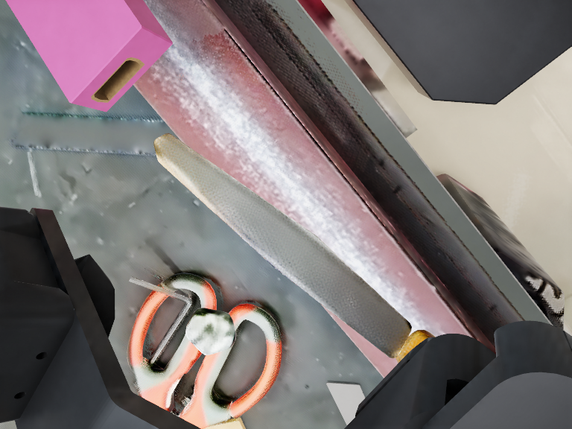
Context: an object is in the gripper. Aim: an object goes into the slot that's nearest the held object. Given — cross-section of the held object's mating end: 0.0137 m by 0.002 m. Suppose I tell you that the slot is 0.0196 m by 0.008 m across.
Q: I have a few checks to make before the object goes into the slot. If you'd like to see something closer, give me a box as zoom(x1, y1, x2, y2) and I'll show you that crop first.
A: zoom(40, 50, 300, 310)
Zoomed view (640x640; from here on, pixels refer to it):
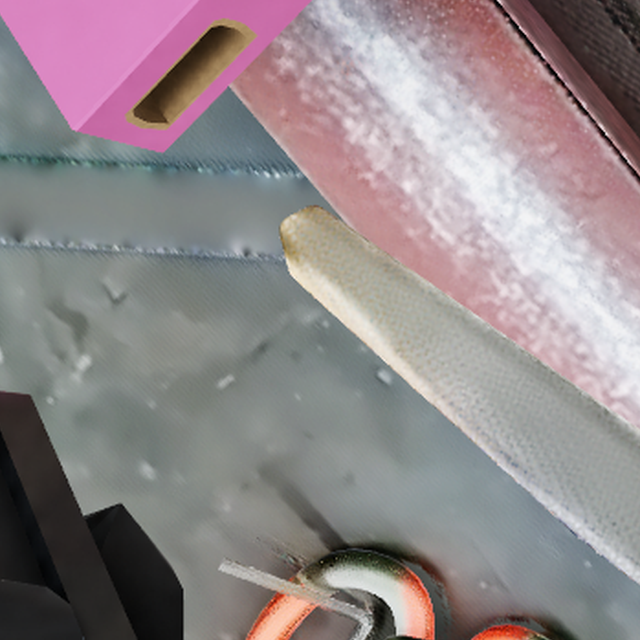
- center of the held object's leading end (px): (285, 217)
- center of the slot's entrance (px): (190, 76)
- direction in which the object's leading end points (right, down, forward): [-0.77, -0.62, 0.17]
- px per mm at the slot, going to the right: 7.1
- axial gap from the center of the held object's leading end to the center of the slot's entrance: 25.1 mm
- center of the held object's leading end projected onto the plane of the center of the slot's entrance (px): (196, 82)
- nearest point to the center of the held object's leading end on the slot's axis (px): (280, 212)

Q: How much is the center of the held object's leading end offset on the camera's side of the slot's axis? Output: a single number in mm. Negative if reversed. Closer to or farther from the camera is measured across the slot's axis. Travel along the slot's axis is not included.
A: -2.0

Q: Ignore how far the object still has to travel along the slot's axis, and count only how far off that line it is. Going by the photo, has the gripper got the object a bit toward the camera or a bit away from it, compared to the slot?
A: A bit away from the camera, 2.0 mm.

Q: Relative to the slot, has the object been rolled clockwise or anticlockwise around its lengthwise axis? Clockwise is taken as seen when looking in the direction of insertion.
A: clockwise

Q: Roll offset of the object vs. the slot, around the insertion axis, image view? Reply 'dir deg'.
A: cw 10

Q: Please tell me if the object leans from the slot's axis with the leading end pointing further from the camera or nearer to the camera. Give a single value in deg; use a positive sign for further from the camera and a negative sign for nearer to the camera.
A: 1

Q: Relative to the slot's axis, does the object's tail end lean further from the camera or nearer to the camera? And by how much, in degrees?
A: nearer, 1°

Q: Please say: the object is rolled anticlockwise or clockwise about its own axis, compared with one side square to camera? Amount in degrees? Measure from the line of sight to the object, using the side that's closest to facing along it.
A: anticlockwise, 7°

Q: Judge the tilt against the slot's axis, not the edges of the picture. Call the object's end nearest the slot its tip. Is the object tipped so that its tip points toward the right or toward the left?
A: Its tip points toward the left.
